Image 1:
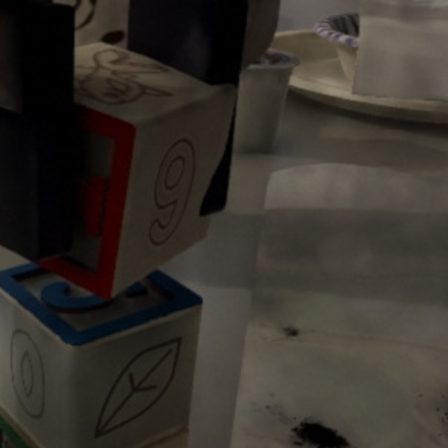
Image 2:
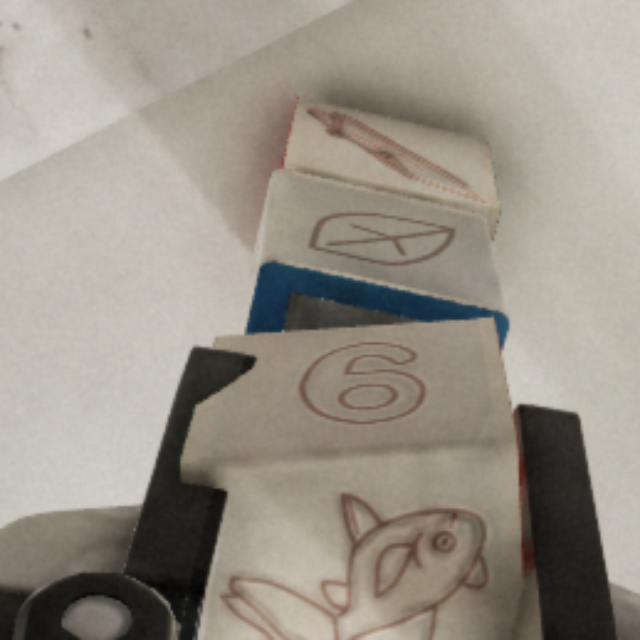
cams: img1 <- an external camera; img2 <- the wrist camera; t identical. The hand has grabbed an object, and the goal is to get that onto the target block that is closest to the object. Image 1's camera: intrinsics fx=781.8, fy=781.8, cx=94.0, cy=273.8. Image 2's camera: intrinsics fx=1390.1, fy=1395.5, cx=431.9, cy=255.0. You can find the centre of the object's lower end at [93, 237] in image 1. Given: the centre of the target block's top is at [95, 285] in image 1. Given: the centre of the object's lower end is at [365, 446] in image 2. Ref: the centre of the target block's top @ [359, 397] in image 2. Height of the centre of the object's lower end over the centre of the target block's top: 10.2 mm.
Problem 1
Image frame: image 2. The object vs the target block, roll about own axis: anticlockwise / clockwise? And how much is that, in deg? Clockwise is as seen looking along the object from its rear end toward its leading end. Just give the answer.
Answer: anticlockwise, 18°

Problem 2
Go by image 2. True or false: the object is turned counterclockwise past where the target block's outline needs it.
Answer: True

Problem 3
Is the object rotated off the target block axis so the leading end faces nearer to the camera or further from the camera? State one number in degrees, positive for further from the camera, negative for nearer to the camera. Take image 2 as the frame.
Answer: 5

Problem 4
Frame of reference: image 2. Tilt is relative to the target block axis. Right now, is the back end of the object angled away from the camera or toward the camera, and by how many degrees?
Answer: Toward the camera, 5 degrees

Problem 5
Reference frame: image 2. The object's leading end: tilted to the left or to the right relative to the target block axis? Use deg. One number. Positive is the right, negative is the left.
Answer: 0

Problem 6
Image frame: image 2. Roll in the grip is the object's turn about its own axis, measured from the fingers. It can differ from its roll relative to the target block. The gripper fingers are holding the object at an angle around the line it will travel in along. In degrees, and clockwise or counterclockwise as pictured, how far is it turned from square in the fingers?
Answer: 15 degrees, counterclockwise

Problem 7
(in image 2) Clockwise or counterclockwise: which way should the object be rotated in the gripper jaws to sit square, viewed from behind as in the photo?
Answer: Clockwise

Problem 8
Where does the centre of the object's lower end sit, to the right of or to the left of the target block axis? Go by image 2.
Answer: right

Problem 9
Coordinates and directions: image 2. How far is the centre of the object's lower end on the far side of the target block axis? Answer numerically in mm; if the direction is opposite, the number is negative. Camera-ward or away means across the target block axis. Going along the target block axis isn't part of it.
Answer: 0.3

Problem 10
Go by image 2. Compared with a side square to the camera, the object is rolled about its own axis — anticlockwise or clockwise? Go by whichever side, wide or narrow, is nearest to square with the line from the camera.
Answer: anticlockwise

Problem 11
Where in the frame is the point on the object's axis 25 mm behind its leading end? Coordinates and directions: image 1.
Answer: [110, 104]

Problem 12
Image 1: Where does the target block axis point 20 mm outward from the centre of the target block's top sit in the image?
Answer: [99, 186]

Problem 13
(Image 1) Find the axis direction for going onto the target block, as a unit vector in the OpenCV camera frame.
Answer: [-0.04, 0.88, 0.47]

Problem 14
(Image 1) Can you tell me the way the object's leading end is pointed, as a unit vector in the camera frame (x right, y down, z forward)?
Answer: [-0.11, 0.85, 0.52]

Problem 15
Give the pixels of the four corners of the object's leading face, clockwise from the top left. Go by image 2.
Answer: [216, 332], [493, 314], [504, 553], [244, 571]

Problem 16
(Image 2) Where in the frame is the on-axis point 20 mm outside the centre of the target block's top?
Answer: [358, 495]

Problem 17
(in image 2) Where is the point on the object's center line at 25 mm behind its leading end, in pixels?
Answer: [362, 569]

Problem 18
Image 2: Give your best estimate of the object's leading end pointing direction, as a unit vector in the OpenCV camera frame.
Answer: [-0.04, -0.33, 0.94]

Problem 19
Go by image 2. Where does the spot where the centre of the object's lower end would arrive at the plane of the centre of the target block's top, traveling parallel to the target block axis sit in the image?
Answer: [365, 399]

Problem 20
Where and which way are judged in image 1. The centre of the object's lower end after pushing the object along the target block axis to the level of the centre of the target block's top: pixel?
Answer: [91, 286]

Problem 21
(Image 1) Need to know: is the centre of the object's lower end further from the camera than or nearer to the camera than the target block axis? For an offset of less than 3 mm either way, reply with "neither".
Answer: neither

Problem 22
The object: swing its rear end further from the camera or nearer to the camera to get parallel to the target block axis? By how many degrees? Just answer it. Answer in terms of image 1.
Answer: further, 3°

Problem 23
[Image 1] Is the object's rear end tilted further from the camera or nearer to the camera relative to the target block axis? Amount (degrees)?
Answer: nearer, 3°
